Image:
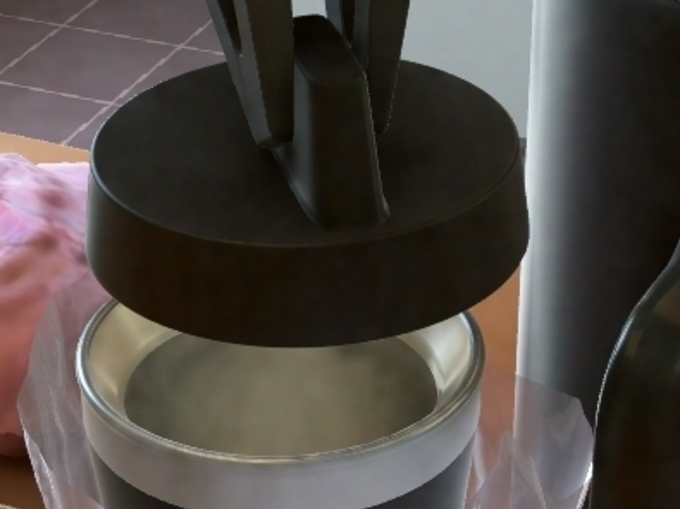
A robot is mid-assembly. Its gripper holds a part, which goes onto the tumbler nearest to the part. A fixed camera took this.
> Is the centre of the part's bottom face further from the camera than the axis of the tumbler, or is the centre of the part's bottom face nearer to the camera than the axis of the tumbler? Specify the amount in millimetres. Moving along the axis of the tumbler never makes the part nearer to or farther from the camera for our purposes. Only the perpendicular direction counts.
further, 7.8 mm

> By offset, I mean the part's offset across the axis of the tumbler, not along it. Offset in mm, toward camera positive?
-7.8 mm

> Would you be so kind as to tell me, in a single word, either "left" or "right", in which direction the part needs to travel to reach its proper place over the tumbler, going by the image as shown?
left

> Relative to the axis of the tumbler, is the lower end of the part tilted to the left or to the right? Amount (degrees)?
0°
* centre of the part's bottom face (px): (304, 232)
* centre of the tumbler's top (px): (278, 344)
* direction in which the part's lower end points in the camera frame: [0.08, 0.82, 0.56]
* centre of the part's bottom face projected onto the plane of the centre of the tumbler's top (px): (306, 319)
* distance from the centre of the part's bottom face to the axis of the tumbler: 9.3 mm
